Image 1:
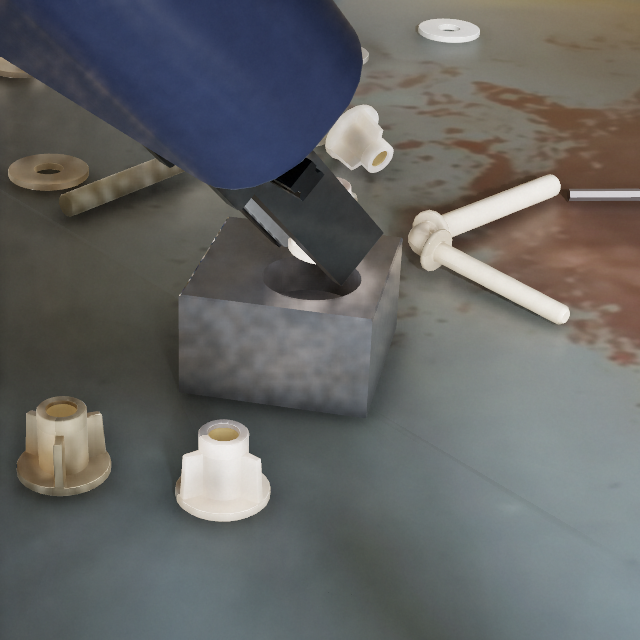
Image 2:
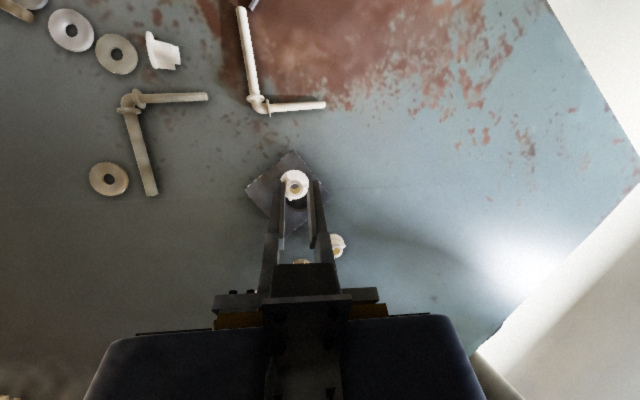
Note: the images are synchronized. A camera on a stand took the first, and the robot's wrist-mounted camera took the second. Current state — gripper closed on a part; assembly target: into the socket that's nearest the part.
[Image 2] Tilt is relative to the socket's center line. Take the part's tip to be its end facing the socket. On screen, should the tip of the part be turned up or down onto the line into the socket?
down
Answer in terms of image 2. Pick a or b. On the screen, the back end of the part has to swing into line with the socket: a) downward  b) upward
b
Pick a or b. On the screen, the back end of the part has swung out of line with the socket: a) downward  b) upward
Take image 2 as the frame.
a
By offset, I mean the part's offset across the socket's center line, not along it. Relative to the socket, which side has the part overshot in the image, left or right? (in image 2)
Left
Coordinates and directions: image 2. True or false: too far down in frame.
False
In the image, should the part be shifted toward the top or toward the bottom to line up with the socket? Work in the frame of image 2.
Toward the bottom
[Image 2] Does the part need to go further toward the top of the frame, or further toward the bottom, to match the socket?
Further toward the bottom
